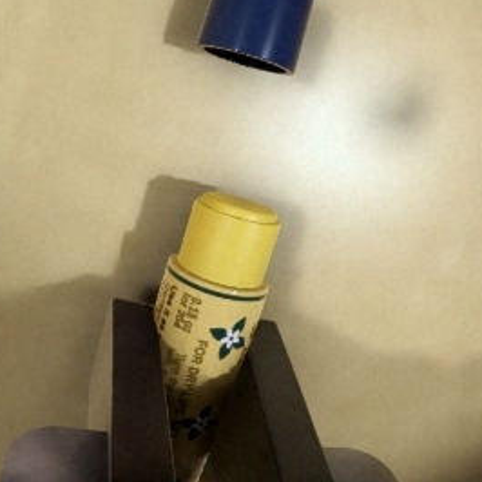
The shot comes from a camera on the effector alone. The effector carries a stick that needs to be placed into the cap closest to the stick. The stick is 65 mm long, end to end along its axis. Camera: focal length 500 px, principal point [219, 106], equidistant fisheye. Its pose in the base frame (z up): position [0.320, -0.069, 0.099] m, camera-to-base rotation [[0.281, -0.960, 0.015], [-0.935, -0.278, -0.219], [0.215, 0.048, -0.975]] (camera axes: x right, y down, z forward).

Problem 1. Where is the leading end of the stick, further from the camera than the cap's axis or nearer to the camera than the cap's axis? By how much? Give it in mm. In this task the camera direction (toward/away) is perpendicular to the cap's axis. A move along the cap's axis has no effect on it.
Can't tell exactly from this view: probably between 4.0 mm nearer and 6.0 mm further. A closer look or another angle would help.
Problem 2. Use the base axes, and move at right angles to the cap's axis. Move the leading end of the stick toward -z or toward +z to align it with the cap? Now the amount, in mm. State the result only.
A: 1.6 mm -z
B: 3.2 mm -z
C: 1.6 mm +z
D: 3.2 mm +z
B
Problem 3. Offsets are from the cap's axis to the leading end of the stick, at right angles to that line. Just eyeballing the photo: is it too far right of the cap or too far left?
It's too far right.
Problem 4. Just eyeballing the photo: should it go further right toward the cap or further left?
It should go further left.
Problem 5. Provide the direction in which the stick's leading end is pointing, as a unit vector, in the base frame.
[1.00, -0.01, -0.02]
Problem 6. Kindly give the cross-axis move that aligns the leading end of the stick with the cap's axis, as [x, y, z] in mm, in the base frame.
[0.0, 4.8, -3.2]
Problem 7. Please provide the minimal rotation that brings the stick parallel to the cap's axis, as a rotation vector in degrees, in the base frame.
[0, -1, 0]
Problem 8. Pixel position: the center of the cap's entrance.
[244, 60]
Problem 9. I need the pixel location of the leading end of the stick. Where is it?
[241, 201]
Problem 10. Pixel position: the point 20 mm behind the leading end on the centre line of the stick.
[204, 320]
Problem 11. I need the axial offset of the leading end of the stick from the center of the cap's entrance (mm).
20.8
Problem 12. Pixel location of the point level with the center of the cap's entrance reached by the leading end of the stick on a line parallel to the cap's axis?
[279, 69]
